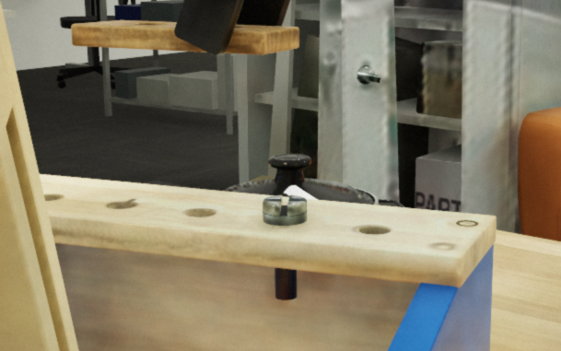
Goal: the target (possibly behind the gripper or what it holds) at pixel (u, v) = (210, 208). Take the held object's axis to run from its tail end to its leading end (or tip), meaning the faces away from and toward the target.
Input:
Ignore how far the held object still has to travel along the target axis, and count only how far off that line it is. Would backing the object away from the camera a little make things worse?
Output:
No
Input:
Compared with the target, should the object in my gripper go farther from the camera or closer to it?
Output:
It should go farther from the camera.
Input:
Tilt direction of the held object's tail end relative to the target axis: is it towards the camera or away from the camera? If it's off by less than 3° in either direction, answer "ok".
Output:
ok
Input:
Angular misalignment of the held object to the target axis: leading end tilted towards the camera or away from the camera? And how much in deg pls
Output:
Towards, 1°
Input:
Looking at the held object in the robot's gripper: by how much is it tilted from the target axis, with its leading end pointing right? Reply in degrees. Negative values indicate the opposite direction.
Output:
-1
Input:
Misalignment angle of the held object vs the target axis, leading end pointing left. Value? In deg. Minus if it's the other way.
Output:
+1
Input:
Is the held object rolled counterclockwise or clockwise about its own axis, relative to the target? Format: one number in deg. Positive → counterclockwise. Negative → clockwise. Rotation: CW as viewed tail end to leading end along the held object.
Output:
+1
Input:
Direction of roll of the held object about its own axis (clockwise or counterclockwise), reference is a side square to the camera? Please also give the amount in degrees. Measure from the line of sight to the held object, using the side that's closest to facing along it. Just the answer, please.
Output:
Clockwise, 28°
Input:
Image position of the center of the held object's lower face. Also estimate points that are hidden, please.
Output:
(186, 47)
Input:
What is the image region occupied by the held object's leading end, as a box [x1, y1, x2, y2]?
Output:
[69, 40, 300, 55]
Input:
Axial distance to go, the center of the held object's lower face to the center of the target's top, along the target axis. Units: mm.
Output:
73.6 mm
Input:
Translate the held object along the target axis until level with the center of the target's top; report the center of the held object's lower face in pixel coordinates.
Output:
(192, 213)
